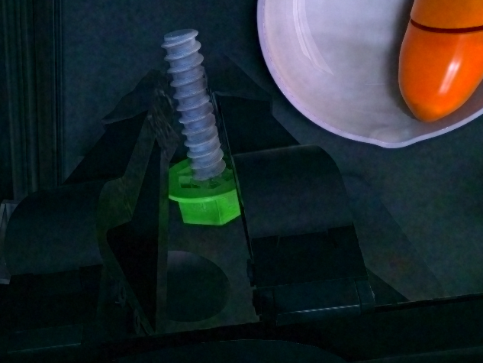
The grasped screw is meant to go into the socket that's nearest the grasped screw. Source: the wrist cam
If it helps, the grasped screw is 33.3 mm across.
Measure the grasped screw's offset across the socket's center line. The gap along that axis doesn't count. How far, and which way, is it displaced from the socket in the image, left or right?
7 mm right
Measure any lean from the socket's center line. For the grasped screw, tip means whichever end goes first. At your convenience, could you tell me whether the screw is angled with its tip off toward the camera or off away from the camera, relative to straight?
Toward
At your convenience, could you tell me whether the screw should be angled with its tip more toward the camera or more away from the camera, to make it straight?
Away
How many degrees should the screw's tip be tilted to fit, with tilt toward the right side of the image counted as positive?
-21°
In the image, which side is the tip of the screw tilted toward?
Right
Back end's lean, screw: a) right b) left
b
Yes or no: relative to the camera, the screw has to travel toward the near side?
Yes
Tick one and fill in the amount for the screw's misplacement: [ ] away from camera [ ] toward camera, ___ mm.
Away from camera, 10 mm
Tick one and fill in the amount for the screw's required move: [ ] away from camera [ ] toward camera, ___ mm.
Toward camera, 10 mm
